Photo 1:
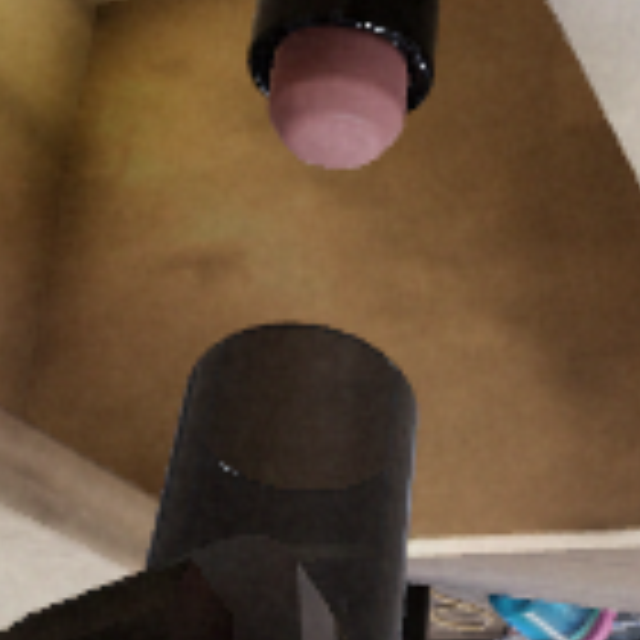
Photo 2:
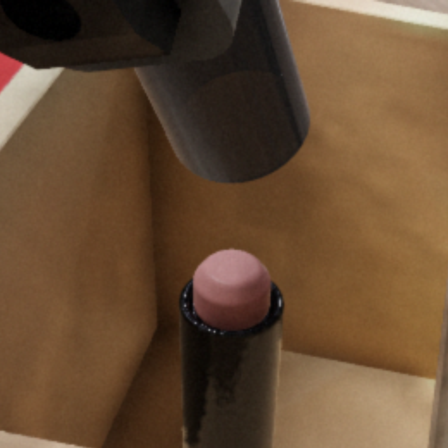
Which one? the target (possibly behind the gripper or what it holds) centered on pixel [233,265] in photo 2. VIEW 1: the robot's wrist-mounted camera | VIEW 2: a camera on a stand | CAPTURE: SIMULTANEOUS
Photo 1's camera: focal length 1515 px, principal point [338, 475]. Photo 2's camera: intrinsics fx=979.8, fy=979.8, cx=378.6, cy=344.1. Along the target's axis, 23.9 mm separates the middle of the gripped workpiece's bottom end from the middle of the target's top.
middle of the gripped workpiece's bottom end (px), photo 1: [300, 412]
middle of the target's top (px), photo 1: [331, 145]
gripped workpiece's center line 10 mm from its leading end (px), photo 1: [286, 504]
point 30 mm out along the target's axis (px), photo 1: [290, 482]
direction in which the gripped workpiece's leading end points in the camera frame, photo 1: [0.09, -0.71, 0.69]
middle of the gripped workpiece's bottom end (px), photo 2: [240, 124]
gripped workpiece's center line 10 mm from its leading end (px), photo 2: [220, 73]
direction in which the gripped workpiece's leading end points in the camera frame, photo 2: [0.12, 0.42, 0.90]
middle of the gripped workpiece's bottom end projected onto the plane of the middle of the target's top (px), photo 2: [235, 263]
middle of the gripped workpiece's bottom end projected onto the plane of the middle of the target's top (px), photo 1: [332, 149]

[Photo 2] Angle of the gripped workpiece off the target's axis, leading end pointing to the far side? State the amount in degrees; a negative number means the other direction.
19.7

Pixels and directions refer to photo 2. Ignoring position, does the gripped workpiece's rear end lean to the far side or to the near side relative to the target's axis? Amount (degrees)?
near side, 19.7°

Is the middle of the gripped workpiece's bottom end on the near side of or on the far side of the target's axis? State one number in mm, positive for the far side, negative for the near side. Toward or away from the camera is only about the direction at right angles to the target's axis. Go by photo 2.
0.5

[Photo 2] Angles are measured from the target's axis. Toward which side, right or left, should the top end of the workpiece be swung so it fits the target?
right

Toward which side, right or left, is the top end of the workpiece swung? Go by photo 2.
left

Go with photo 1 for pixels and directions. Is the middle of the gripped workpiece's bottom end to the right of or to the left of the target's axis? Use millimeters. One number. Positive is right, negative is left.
0.1
